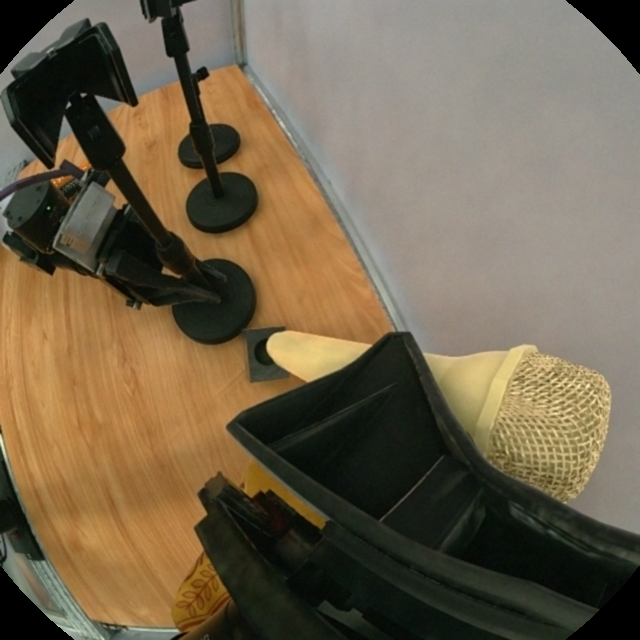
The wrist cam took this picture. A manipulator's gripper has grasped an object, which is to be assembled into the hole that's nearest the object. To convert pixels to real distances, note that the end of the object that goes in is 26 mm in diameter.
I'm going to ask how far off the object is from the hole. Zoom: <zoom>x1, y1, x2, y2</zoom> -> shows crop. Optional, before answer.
<zoom>220, 300, 330, 410</zoom>
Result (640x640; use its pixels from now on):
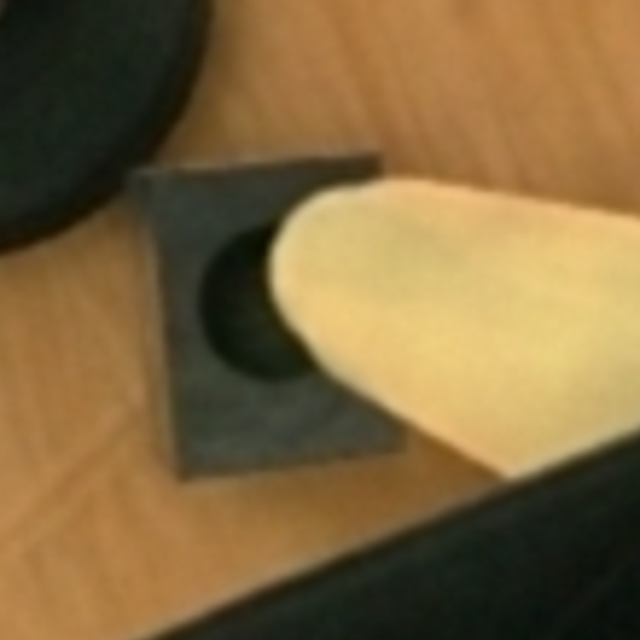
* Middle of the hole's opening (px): (276, 303)
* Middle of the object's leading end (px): (345, 268)
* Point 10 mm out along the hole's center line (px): (290, 308)
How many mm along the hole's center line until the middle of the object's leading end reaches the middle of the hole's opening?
Unclear when looking along the axis: probably 16 to 45 mm. A look from the side would settle it.
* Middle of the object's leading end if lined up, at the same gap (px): (327, 320)
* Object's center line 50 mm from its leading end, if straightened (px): (459, 291)
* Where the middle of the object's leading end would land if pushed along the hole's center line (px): (292, 257)
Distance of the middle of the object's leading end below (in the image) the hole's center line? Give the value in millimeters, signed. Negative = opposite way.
-8.0
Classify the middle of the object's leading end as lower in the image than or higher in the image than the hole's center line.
Higher
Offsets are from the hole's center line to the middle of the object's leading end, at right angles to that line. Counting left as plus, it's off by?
-3.0 mm
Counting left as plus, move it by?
3.0 mm
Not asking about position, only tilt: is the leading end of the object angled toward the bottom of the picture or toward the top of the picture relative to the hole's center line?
Up
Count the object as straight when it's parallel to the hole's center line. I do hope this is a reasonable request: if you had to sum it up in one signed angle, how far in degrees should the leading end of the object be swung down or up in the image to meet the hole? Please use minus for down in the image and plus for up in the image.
-4°
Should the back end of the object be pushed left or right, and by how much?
Left, 4°
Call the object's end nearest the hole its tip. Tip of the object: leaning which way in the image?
Left
